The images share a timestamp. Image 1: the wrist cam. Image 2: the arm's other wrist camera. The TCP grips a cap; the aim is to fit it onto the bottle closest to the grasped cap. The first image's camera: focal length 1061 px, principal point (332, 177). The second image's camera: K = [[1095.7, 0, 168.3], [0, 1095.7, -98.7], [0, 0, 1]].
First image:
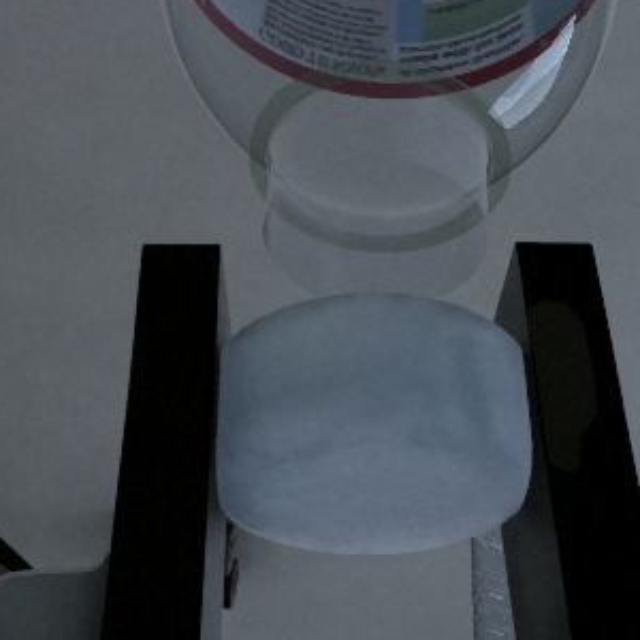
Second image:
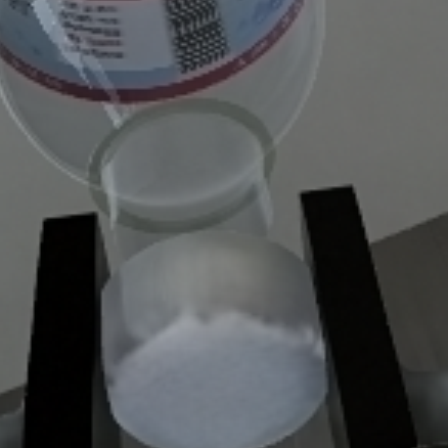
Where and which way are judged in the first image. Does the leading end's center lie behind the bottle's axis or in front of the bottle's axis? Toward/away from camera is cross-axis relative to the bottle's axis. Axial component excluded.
behind

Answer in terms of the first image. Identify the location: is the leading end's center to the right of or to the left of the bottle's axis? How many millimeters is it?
0 mm

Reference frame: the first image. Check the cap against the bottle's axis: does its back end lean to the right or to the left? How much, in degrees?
4.2° right

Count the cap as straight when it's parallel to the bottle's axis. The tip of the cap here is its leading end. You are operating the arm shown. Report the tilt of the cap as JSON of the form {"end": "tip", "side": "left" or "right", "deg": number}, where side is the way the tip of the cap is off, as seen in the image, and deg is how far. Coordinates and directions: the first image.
{"end": "tip", "side": "left", "deg": 4.2}

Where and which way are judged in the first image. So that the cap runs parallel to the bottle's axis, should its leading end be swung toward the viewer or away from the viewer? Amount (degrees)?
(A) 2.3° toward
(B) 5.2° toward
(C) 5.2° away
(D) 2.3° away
C

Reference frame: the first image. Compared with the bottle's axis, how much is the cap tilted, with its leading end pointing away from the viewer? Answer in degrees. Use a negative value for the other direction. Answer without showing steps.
-5.2
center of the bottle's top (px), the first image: (375, 238)
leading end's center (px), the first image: (368, 376)
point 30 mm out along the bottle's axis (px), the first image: (360, 523)
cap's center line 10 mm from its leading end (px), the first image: (371, 482)
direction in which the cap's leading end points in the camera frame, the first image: [-0.01, -0.77, 0.64]
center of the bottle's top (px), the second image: (193, 225)
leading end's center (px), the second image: (209, 309)
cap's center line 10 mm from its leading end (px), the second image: (216, 378)
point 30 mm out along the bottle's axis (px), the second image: (234, 432)
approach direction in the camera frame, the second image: [-0.14, -0.55, 0.82]
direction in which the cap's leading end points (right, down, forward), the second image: [-0.05, -0.49, 0.87]
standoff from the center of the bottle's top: 15 mm
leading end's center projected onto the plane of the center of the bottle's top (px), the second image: (191, 216)
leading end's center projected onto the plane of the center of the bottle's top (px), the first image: (375, 252)
